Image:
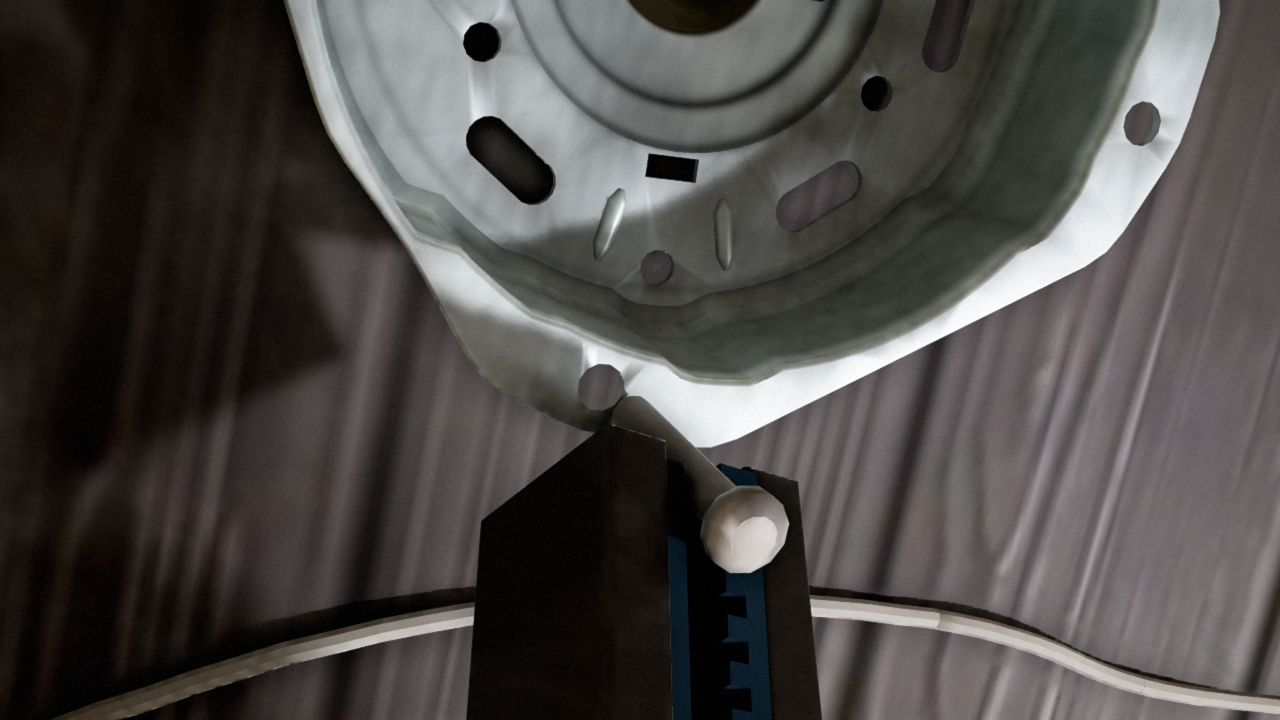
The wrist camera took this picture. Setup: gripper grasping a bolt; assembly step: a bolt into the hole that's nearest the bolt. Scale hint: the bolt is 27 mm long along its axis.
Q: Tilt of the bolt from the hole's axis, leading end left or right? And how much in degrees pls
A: left, 2°
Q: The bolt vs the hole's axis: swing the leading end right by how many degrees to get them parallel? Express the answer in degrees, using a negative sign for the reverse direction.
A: 2
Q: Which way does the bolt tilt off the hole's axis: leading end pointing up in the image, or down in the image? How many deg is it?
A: up, 7°
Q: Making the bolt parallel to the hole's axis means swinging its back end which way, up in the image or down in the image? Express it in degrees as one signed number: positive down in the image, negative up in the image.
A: -7
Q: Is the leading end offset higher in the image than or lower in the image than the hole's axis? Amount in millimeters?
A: lower, 2 mm
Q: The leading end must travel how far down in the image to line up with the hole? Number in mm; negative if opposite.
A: -2
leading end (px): (629, 413)
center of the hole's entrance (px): (600, 387)
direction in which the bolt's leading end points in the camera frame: [-0.37, -0.34, 0.86]
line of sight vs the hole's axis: 24°
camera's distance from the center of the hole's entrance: 14.6 cm
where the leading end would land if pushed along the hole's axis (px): (623, 408)
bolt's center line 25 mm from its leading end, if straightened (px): (730, 494)
